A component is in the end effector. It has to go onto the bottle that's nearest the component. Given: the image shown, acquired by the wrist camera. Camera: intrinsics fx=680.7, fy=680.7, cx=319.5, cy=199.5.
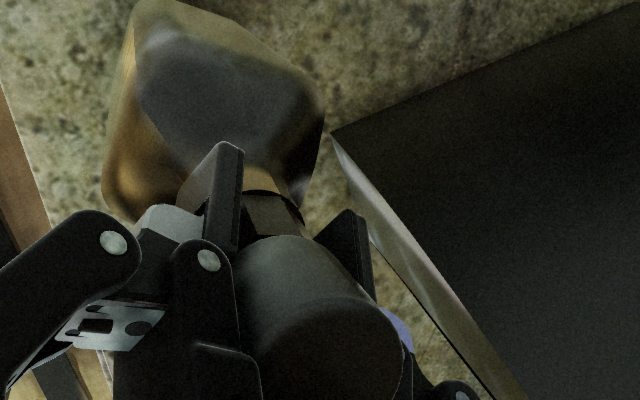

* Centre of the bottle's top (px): [273, 284]
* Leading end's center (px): [277, 298]
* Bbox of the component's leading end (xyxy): [207, 232, 343, 360]
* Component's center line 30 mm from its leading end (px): [321, 372]
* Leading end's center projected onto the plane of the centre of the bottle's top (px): [275, 294]
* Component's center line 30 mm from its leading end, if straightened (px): [310, 377]
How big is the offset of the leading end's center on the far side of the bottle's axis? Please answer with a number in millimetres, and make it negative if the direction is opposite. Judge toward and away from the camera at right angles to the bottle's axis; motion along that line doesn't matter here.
2.5
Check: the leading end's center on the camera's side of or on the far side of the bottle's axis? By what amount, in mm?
Far side, 2.5 mm
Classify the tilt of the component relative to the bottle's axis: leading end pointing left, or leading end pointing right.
Left
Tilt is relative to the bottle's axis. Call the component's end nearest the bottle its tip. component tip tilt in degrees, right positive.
-4
